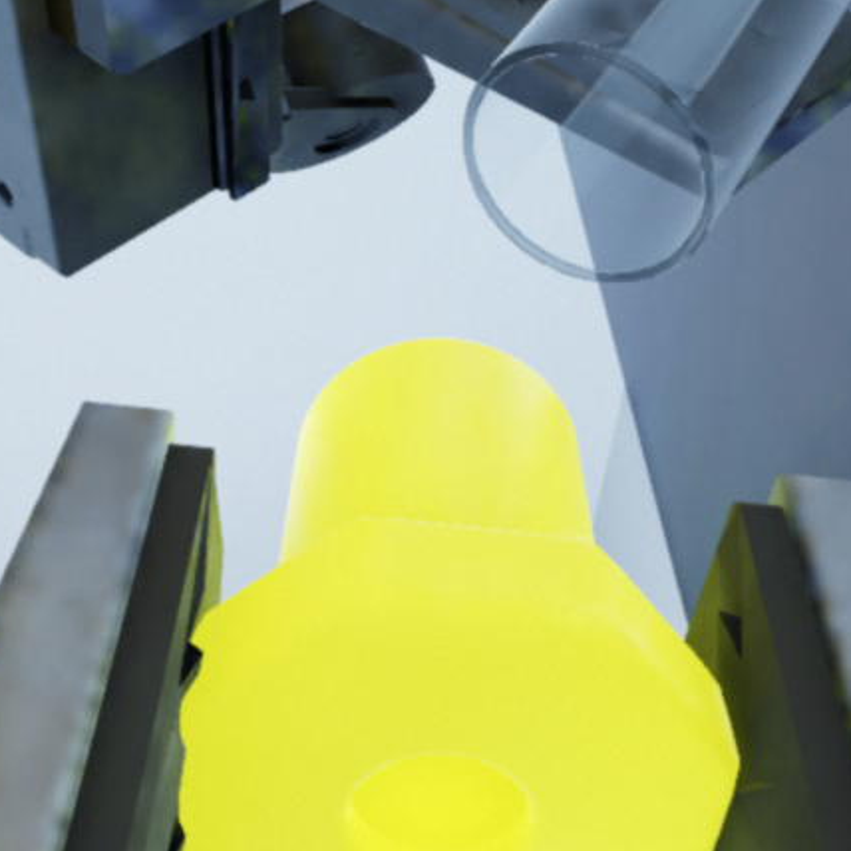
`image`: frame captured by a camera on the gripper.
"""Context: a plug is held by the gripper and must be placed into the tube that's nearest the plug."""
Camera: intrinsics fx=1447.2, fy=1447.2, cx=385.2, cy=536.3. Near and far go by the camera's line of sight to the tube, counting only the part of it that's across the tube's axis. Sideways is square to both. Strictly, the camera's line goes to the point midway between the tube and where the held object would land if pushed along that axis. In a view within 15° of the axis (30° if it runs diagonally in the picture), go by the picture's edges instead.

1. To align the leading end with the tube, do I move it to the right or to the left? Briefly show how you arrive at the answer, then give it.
Leading end at [437, 459], tube at [582, 172]
Gap along the axis ≈ 28.3 mm
Pushed straight in, it lands at [628, 188]
Its miss has a component of 46.2 px to the right
Scale that way ≈ 14.64 px/mm
Offset = 46.2 / 14.64 = 3.2 mm
=> Left
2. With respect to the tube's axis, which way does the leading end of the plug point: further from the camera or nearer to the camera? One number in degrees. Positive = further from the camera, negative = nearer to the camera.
26
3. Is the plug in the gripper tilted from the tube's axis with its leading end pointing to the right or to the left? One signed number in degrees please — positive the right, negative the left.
-17
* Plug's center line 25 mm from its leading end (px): [438, 767]
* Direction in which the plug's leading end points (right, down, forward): [0.03, -0.57, 0.82]
